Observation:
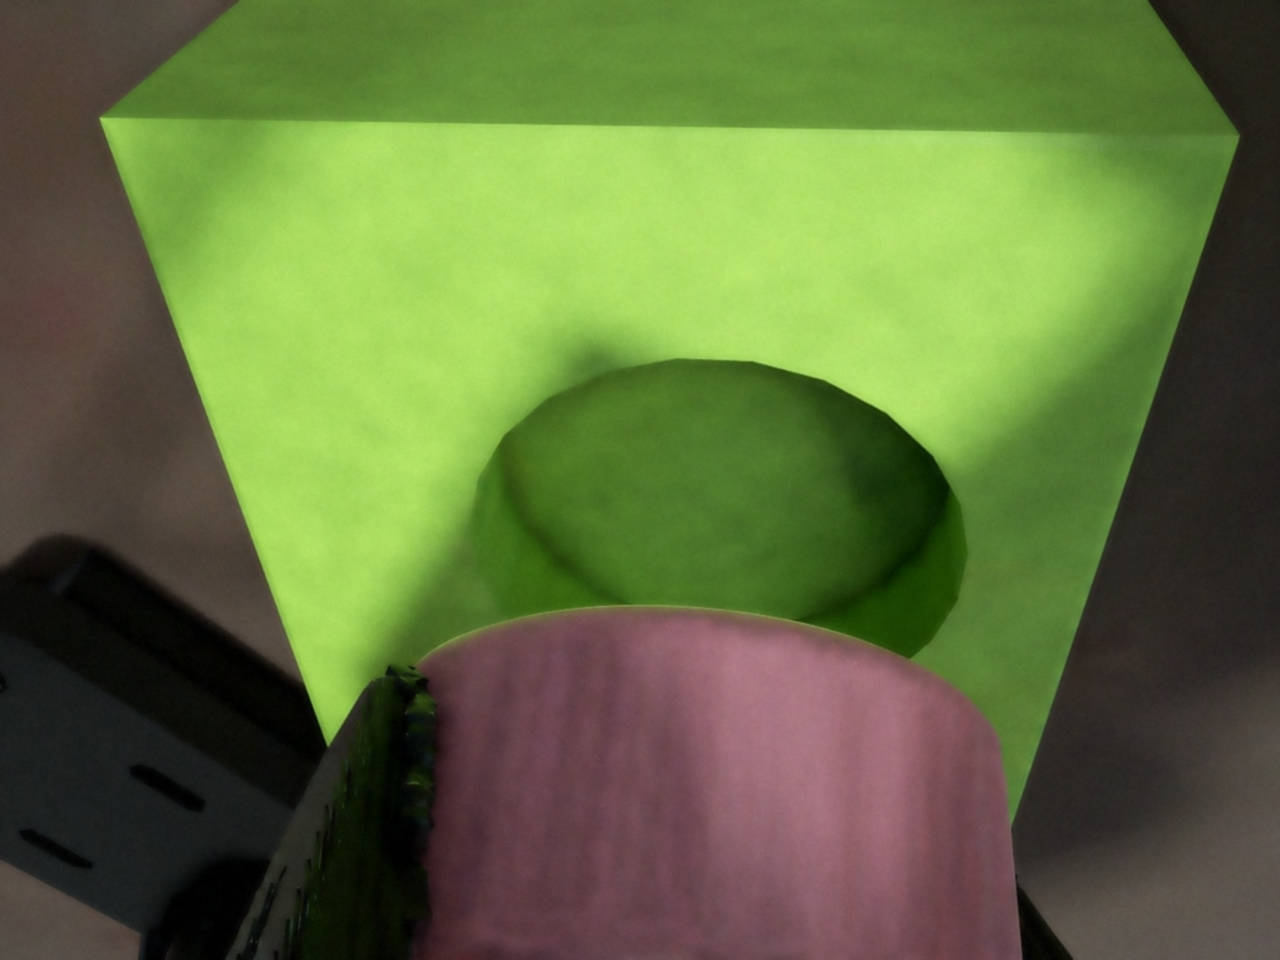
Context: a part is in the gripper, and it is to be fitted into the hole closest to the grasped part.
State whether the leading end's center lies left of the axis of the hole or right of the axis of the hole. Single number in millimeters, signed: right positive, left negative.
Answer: -0.5
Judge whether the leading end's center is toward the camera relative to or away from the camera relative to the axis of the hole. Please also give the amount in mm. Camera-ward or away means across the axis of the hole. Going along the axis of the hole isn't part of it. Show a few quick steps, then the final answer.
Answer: Leading end at [690, 728], hole at [712, 562]
Gap along the axis ≈ 26.8 mm
Pushed straight in, it lands at [711, 527]
Its miss has a component of 34.7 px toward the camera
Scale that way ≈ 6.51 px/mm
Offset = 34.7 / 6.51 = 5.3 mm
Final answer: Toward, 5.3 mm
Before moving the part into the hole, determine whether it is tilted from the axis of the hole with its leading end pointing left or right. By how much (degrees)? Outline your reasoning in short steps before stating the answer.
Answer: Leading end at [690, 728]
10 mm back along its center line: [682, 840]
If it were straight, that would be at [680, 826]
The difference has a component of 3.4 px right
At about 11.83 px/mm, that's 3.4 / 11.83 = 0.3 mm
Its tail end leans asin(0.3 / 10) = 2° that way, so its leading end points left
Final answer: Left, 2°
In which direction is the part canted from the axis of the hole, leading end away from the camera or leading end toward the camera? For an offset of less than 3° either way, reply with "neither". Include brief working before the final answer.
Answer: If it were straight, the part would be seen about 54° from end-on
It's seen about 69° from end-on
Its tail end leans 69 - 54 = 15° away from the camera, so its leading end points toward the camera
Final answer: Toward
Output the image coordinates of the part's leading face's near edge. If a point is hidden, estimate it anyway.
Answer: [706, 595]
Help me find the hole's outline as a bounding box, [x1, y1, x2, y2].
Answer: [469, 358, 968, 715]
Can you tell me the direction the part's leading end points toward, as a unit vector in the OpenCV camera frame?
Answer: [0.09, -0.83, 0.55]
